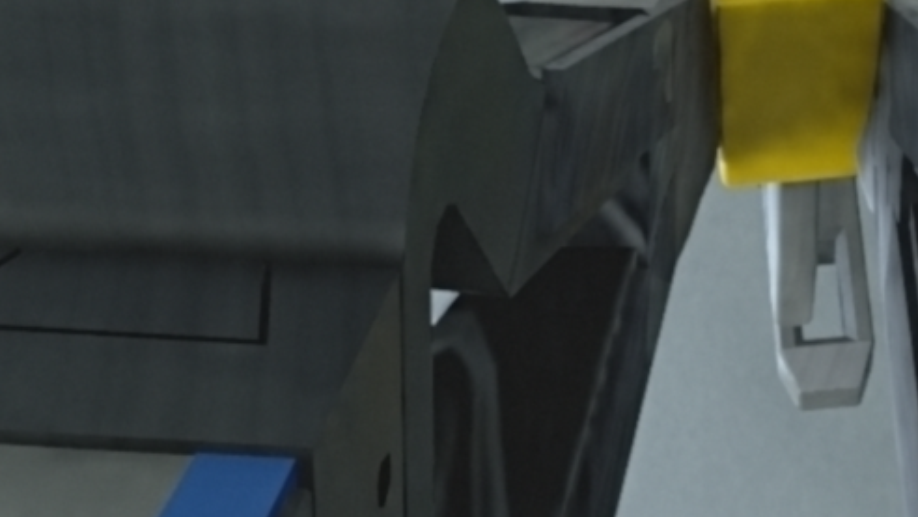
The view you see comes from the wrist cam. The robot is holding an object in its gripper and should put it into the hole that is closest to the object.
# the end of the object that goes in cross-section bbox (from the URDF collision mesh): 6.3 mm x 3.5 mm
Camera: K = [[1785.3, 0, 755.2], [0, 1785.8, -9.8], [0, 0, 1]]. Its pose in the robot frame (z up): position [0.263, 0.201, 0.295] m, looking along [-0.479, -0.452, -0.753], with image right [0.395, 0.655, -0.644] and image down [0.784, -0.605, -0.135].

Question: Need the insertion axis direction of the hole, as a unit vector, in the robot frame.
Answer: [-0.04, -0.67, -0.74]

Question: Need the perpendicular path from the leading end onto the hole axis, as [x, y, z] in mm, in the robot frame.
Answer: [-2.2, 2.9, -2.5]

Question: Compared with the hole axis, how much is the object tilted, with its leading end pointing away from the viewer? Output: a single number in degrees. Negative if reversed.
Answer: -13

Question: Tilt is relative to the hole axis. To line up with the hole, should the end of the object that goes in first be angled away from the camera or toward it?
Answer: away

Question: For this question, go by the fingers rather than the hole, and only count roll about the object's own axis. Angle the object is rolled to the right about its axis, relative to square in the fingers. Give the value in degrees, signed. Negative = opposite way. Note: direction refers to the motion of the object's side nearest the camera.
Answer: 10

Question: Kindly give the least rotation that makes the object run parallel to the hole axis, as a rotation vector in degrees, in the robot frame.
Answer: [6, 8, -8]

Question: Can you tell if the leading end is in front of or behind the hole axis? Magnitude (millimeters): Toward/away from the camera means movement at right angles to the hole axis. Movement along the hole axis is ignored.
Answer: 3.6 mm in front

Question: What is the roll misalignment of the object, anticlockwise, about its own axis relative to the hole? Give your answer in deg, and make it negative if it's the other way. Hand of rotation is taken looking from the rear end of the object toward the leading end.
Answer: 2

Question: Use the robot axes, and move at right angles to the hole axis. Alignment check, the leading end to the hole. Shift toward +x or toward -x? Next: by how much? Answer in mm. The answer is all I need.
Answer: 2.2 mm -x

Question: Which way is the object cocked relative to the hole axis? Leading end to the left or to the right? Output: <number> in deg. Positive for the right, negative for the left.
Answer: -1

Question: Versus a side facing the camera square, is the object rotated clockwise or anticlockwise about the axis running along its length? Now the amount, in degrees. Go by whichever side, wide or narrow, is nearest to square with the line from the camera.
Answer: 7 degrees anticlockwise

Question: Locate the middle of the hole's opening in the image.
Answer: (820, 285)

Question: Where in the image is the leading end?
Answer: (791, 309)

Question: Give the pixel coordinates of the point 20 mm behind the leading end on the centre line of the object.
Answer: (792, 182)

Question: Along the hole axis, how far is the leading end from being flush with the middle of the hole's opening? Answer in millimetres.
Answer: 4.0 mm

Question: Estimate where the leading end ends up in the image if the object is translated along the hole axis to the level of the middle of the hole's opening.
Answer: (792, 322)
